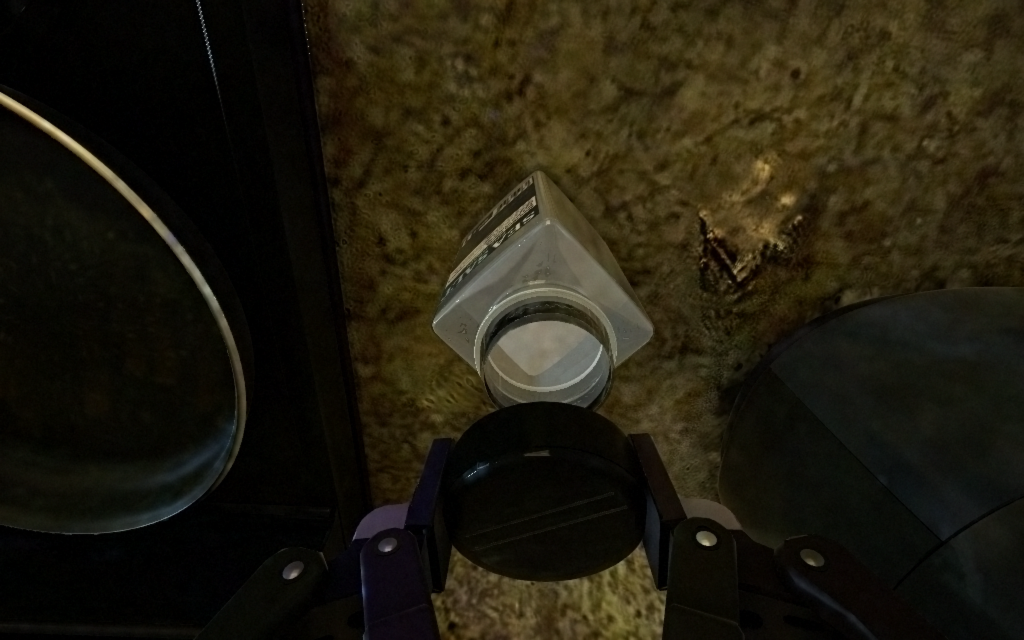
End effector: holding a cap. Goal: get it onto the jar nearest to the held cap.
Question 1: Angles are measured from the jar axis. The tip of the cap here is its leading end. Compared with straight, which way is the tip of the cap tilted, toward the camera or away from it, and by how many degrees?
Toward the camera, 5.5°

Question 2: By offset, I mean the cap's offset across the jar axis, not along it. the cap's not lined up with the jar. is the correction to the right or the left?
to the right

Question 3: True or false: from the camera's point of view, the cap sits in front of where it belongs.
False
